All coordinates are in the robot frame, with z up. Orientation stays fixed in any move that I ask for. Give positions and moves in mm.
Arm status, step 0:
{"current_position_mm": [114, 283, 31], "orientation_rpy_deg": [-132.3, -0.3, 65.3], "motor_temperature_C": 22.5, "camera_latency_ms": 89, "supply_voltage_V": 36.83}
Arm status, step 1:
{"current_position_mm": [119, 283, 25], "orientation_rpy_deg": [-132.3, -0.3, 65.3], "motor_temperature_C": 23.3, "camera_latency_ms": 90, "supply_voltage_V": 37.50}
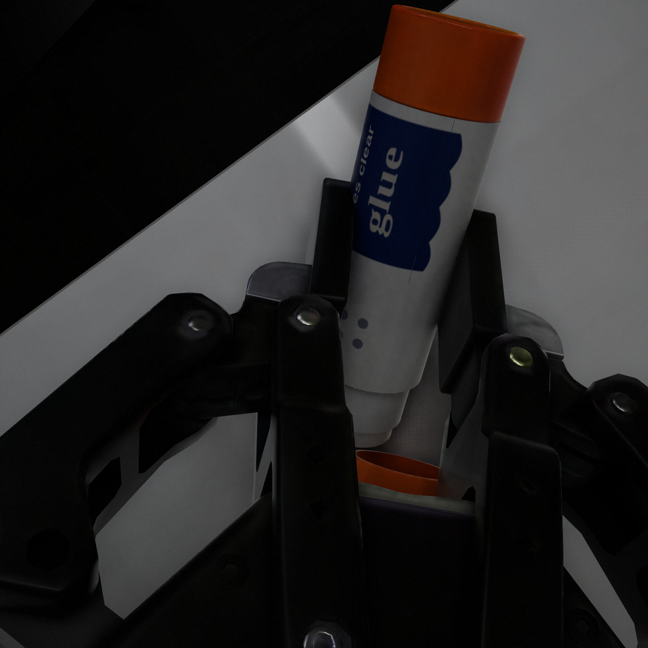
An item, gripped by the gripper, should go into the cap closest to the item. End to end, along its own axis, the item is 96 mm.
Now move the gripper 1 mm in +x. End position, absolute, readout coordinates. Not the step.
[120, 283, 25]
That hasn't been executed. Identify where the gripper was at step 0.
[114, 283, 31]
